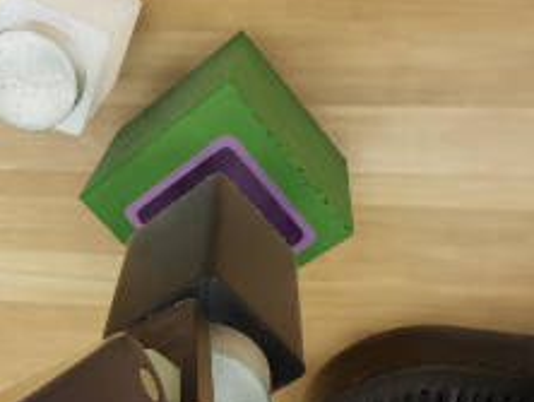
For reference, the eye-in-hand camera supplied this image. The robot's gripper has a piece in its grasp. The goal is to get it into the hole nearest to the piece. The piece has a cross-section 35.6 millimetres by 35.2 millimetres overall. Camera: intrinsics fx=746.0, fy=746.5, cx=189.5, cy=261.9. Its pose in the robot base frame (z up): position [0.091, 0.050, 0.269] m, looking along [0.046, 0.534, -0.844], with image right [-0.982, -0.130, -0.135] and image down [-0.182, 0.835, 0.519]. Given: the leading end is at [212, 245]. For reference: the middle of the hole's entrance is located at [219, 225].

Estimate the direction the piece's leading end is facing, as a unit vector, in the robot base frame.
[0.07, -0.02, -1.00]
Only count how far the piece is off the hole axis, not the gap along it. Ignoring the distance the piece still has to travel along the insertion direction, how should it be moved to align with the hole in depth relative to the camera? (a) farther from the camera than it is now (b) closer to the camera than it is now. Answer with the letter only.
a
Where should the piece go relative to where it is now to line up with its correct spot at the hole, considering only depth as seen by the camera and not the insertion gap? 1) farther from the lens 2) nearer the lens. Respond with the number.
1
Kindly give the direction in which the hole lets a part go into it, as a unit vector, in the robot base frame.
[0.00, 0.00, -1.00]
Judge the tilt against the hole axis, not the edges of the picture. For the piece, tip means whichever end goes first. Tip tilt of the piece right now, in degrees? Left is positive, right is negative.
+4°
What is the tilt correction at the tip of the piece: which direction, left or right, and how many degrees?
Right, 4°
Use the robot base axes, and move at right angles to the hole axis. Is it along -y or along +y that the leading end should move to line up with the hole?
+y
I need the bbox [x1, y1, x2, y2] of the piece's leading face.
[125, 166, 300, 315]
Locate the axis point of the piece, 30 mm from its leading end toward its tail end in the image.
[206, 308]
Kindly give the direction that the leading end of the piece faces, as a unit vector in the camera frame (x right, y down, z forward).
[0.07, -0.54, 0.84]
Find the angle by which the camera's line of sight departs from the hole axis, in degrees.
29 degrees
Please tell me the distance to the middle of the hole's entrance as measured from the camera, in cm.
24.1 cm
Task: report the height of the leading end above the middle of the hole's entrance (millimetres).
27.7 mm
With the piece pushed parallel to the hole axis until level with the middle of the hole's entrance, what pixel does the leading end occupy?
[222, 202]
